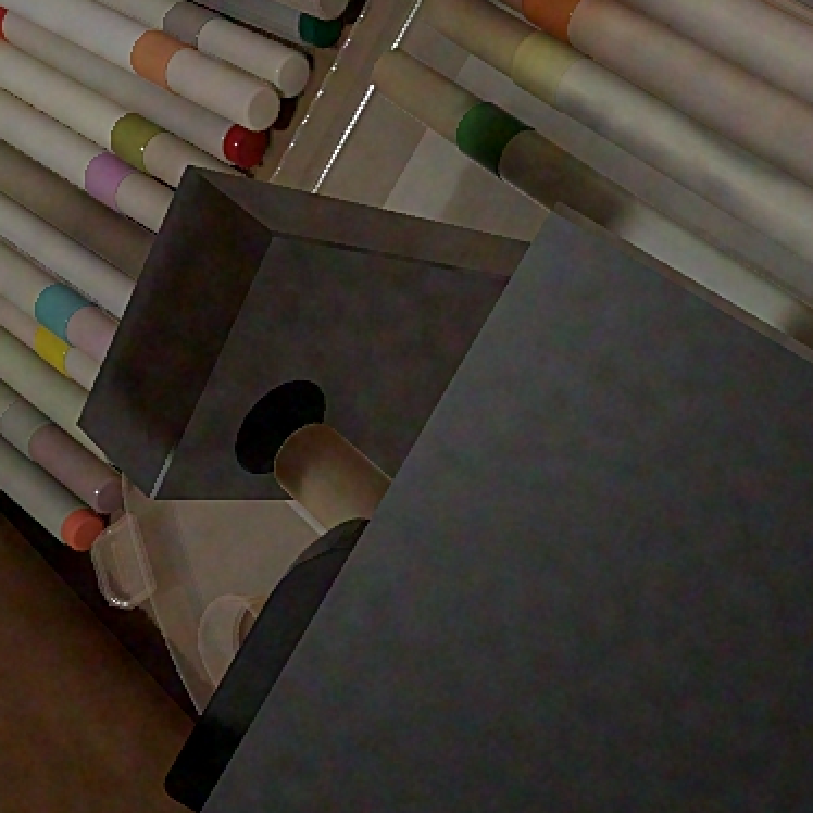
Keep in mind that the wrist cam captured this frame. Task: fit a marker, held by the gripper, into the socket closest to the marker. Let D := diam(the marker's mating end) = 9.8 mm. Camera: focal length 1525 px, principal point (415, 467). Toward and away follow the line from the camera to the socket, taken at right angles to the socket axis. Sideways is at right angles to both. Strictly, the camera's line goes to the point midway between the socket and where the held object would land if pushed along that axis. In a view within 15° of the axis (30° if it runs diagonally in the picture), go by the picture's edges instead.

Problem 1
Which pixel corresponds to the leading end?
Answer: (302, 453)
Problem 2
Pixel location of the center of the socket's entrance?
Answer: (281, 427)
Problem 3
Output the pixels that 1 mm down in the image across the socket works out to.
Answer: 7.4
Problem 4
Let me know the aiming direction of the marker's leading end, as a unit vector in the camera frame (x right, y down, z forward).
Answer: [-0.63, -0.54, 0.56]
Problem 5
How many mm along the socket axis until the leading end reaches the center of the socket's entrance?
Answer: 13 mm
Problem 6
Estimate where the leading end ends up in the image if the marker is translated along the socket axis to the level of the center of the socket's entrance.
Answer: (244, 400)
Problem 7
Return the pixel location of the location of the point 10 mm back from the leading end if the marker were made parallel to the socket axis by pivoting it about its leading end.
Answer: (351, 497)
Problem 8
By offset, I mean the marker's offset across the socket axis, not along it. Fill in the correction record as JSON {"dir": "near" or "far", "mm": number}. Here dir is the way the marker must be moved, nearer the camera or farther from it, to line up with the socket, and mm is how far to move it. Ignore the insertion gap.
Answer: {"dir": "far", "mm": 10}
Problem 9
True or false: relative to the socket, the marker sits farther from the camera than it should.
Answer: False
